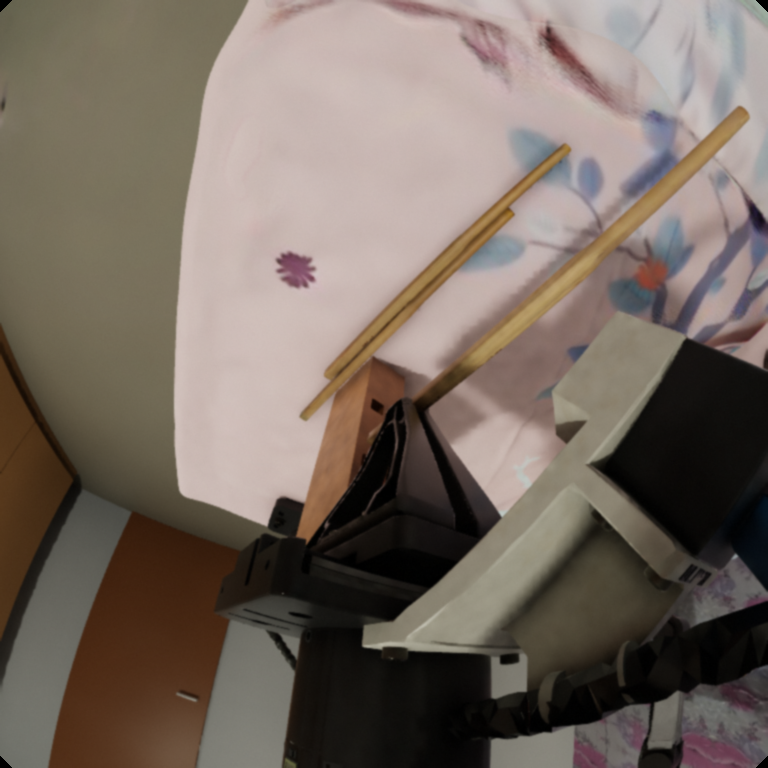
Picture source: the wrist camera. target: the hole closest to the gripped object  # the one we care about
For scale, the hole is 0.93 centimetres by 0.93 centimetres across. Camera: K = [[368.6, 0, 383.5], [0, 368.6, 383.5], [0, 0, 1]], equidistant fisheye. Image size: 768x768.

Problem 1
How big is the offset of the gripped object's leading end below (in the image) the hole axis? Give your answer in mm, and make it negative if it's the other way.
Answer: -8.1
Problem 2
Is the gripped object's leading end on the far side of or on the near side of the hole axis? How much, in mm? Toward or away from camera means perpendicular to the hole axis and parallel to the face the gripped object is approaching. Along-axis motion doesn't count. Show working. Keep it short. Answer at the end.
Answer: Leading end at [372, 440], hole at [368, 463]
Gap along the axis ≈ 11.1 mm
Pushed straight in, it lands at [359, 451]
Its miss has a component of 0.0 px to the near side
Scale that way ≈ 1.28 px/mm
Offset = 0.0 / 1.28 = 0.0 mm
Answer: 0.0 mm
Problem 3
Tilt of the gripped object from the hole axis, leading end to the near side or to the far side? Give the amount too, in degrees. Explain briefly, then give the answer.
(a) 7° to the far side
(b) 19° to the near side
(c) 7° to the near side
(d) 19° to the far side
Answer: If it were straight, the gripped object would be seen about 51° from end-on
It's seen about 44° from end-on
Its rear end leans 51 - 44 = 7° to the near side, so its leading end points to the far side
Answer: a
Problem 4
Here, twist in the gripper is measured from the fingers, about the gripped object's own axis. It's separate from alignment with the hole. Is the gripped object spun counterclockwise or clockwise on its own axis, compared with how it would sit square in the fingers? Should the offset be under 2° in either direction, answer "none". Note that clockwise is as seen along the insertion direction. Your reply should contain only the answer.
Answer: clockwise
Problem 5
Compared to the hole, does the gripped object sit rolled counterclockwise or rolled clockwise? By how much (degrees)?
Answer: 7° clockwise
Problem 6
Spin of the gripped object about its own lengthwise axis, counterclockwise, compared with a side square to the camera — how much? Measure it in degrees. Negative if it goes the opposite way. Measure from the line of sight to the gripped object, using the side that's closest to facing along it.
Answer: 23
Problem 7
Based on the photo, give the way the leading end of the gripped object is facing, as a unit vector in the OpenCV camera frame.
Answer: [-0.56, 0.54, 0.62]
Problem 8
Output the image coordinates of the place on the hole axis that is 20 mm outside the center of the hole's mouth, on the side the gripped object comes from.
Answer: [394, 445]
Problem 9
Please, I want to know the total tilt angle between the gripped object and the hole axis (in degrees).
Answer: 7
